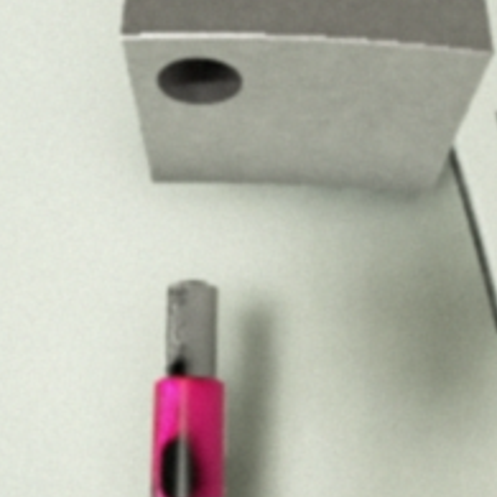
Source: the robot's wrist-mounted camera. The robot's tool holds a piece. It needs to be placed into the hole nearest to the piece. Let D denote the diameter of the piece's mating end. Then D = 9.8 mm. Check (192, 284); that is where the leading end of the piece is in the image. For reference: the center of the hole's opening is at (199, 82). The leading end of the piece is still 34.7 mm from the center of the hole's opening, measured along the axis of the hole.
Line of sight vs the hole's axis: 55°
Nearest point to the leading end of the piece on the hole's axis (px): (190, 290)
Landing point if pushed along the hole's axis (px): (201, 73)
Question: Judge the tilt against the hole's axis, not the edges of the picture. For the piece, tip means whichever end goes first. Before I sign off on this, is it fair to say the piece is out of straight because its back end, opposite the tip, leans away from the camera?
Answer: Yes
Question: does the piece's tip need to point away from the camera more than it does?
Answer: yes
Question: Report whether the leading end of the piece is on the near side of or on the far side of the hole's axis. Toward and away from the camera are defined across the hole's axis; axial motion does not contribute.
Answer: Near side
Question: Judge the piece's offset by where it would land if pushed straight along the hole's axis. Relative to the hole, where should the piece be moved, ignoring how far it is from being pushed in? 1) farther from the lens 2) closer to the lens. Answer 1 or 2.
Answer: 1
